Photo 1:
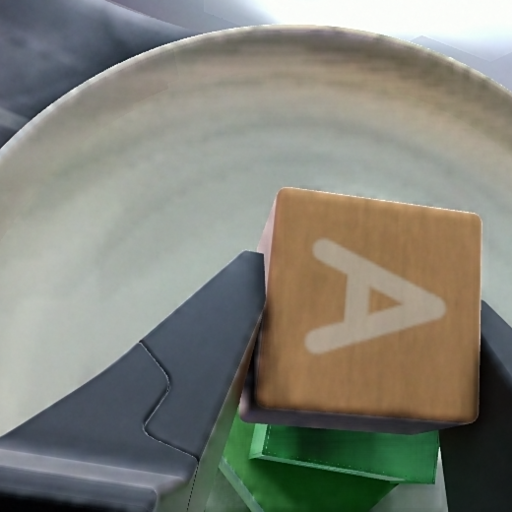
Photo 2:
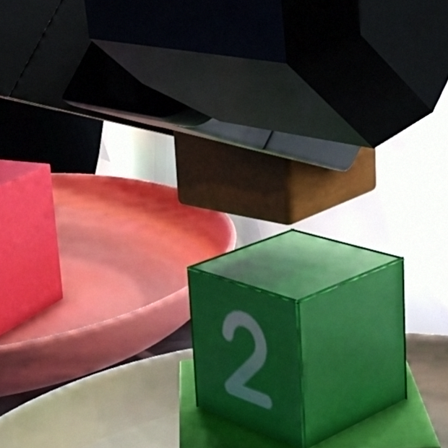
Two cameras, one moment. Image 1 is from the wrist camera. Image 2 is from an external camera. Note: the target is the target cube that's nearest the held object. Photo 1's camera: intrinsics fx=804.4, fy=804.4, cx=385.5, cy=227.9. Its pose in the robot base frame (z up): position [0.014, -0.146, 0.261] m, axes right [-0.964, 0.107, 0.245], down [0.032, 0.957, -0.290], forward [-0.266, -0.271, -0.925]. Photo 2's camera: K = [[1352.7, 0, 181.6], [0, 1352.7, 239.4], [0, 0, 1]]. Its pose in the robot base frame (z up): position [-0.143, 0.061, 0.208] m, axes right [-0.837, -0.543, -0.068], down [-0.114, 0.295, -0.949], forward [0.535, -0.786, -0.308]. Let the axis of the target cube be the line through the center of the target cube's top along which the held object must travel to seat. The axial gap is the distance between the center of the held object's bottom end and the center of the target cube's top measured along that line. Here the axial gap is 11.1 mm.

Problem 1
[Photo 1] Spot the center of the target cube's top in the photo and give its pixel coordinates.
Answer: [364, 380]
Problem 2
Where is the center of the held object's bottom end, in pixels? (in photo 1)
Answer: [336, 338]
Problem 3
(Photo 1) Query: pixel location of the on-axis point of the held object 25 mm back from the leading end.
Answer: [371, 307]
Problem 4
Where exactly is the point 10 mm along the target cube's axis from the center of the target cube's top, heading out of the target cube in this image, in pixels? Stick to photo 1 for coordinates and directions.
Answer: [377, 373]
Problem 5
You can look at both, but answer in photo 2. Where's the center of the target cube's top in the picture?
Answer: [294, 263]
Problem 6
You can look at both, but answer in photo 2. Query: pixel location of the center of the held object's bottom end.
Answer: [277, 198]
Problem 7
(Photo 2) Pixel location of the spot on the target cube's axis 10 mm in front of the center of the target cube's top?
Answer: [292, 215]
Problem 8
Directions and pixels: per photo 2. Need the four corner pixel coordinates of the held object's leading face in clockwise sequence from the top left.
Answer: [175, 205], [267, 171], [379, 190], [289, 228]
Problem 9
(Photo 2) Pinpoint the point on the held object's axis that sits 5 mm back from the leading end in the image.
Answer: [276, 174]
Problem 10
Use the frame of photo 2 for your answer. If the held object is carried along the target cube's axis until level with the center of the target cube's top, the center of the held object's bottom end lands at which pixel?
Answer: [280, 250]
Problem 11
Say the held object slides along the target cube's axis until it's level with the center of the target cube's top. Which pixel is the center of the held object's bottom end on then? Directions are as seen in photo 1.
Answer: [324, 348]
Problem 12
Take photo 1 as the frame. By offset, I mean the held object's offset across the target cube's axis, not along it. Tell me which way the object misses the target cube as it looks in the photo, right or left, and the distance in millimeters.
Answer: Left, 7.3 millimeters
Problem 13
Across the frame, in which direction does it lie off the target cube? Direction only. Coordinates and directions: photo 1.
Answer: left
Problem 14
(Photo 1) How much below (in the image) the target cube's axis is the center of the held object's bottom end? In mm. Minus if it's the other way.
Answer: -5.3
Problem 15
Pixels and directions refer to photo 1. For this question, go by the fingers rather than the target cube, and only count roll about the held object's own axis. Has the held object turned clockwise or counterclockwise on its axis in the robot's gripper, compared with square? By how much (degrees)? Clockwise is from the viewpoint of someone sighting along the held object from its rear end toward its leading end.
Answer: counterclockwise, 5°
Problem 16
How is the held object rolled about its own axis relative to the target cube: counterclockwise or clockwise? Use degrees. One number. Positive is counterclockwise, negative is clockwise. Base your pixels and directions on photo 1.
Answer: +6
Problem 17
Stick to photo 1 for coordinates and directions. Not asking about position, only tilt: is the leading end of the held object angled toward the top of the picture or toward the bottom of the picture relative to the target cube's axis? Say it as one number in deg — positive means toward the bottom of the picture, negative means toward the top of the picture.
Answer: 0
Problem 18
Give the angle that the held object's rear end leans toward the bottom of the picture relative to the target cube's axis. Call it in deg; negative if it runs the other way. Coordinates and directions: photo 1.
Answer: 0
